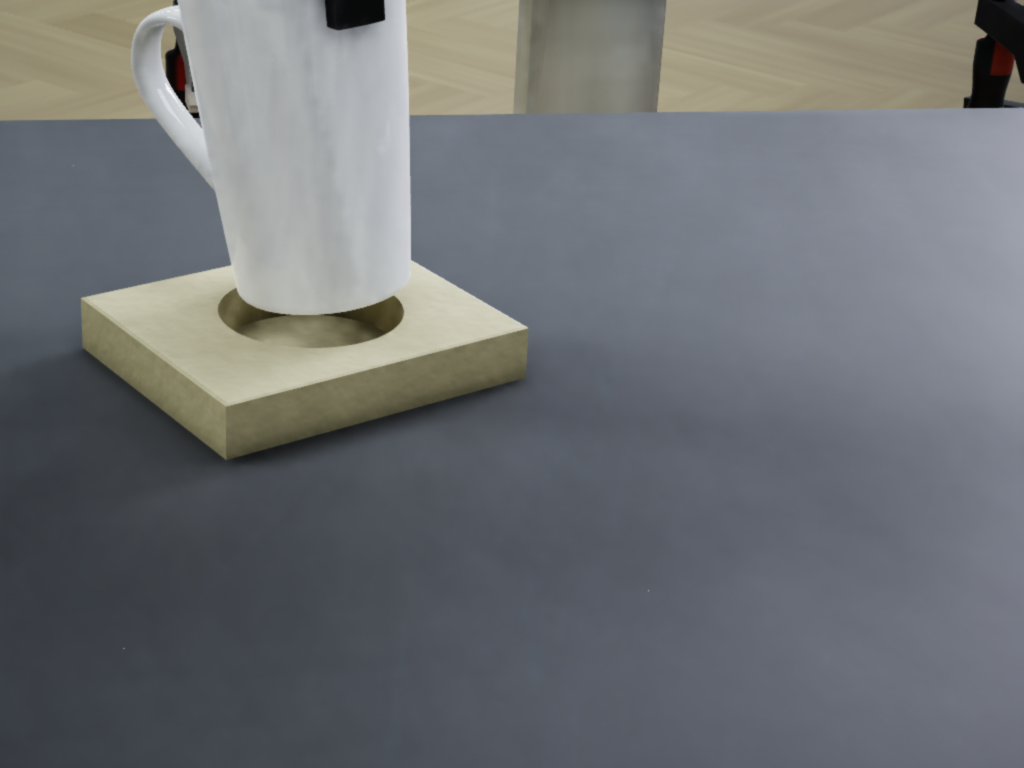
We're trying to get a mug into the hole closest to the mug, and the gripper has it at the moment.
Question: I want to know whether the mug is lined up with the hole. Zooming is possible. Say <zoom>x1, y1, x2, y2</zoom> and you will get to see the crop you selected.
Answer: <zoom>110, 0, 700, 590</zoom>
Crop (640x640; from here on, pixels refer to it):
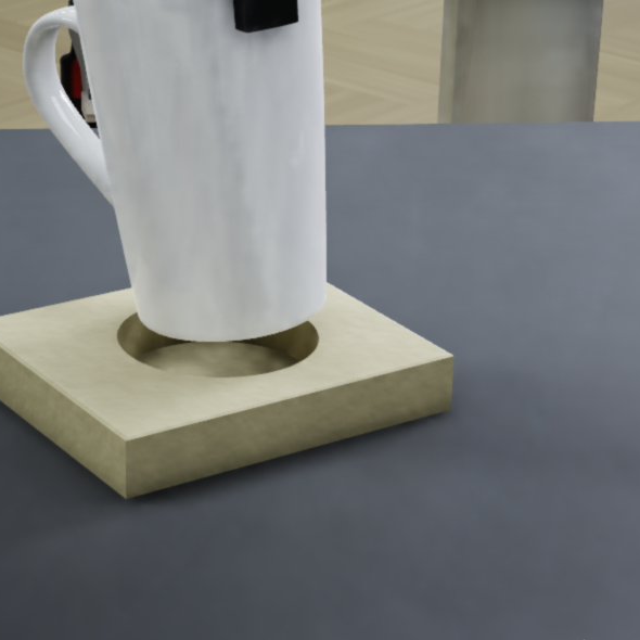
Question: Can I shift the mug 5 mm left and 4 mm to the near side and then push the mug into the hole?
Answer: Not yet. Tilt the mug's back end 7° right, pivoting on its bottom. Then make that move, and push it straight in.
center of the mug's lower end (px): x=233, y=307
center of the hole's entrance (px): x=218, y=335
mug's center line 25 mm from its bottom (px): x=226, y=242
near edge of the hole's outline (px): x=217, y=377
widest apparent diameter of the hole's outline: 201 px
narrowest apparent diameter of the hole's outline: 80 px
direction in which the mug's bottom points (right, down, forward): [0.07, 0.91, 0.40]
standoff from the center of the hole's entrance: 10 mm
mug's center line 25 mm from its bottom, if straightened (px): x=234, y=242
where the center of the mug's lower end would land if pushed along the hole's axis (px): x=232, y=331
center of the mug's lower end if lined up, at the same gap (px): x=219, y=310
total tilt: 7°
